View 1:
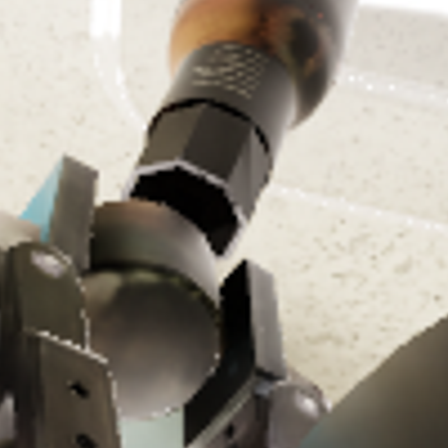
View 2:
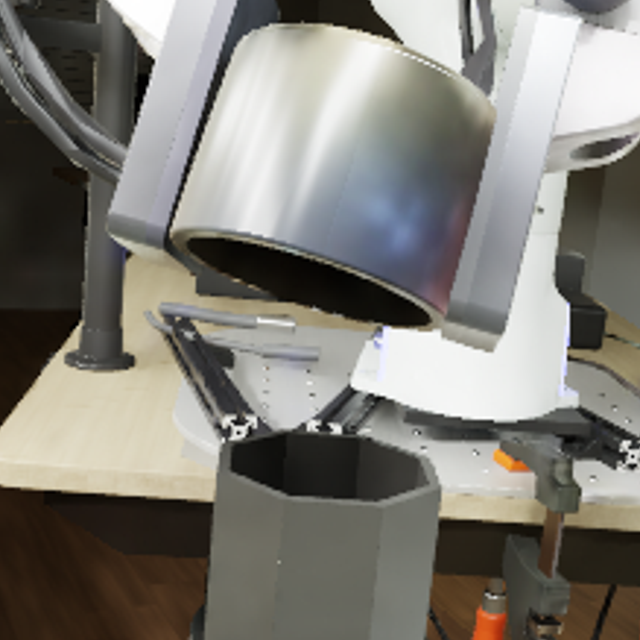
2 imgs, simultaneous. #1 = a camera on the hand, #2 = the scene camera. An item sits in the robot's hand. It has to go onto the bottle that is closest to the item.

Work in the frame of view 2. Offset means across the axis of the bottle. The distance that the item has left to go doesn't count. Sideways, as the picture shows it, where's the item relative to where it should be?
Too far left
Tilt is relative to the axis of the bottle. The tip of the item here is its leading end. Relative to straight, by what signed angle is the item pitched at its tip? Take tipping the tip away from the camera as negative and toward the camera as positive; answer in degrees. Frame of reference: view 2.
+19°
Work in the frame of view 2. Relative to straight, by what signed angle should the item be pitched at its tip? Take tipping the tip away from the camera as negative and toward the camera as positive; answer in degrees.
-19°
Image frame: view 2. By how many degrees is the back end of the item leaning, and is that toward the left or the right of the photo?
11°, toward the right.
